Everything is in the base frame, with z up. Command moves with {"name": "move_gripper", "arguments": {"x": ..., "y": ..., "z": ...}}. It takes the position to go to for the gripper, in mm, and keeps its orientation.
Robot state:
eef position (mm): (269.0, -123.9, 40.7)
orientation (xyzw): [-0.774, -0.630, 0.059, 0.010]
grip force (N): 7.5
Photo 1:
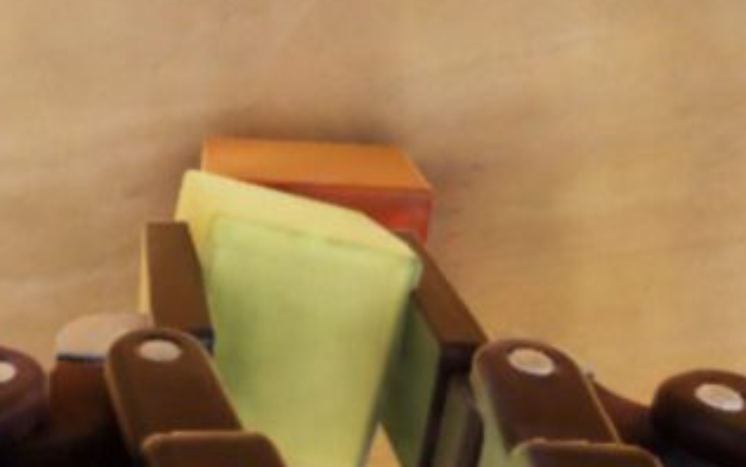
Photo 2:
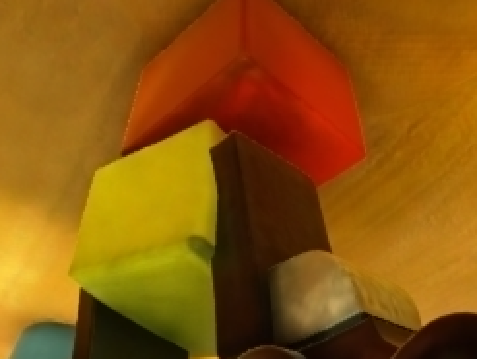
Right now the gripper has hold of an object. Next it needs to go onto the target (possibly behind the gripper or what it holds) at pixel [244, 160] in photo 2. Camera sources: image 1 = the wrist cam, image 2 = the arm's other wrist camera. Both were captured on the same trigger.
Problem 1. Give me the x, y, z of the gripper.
(269.0, -123.9, 40.7)
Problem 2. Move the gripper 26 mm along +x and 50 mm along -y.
{"name": "move_gripper", "arguments": {"x": 295.0, "y": -173.9, "z": 40.7}}
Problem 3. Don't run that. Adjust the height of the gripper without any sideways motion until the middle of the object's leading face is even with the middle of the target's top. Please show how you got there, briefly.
Now at (269.0, -123.9, 40.7)
Move by (0.0, 0.0, -4.9)
x: 269.0 + 0.0 = 269.0
y: -123.9 + 0.0 = -123.9
z: 40.7 - 4.9 = 35.8
Answer: {"name": "move_gripper", "arguments": {"x": 269.0, "y": -123.9, "z": 35.8}}
